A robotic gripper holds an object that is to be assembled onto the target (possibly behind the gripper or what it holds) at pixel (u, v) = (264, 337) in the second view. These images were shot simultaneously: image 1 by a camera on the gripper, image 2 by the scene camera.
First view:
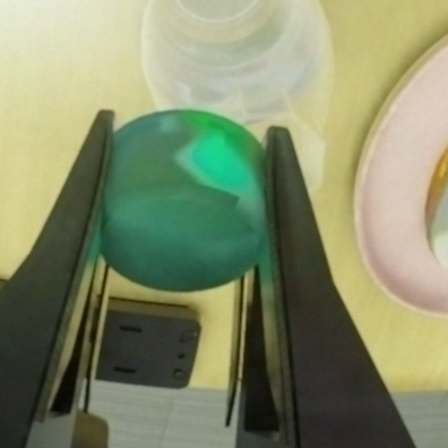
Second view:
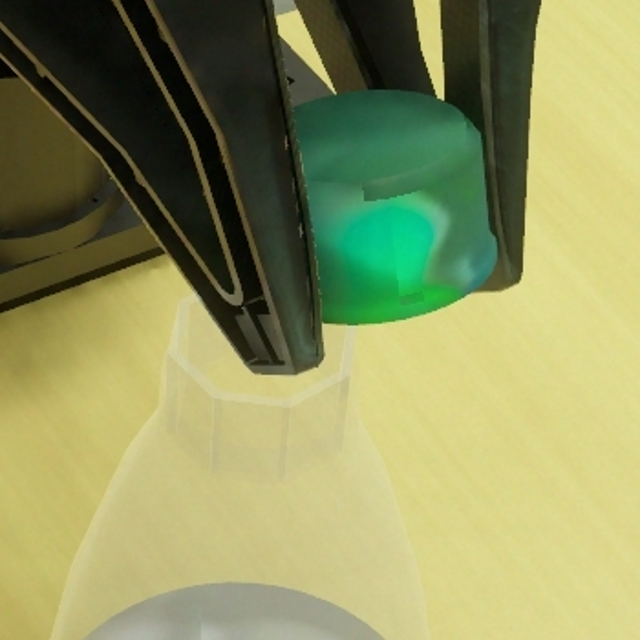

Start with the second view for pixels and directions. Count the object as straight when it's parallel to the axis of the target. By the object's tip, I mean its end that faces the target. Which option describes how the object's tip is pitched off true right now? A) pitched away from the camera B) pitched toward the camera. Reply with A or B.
B
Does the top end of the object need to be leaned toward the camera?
Yes
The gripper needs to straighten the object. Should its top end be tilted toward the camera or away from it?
toward
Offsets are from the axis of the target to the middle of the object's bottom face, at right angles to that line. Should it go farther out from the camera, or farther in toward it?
Farther in toward the camera, 10 mm.
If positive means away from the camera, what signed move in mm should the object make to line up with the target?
-10 mm
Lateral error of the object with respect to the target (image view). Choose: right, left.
Right
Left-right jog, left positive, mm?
13 mm
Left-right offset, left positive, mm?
-13 mm
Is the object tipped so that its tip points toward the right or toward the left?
Its tip points toward the right.
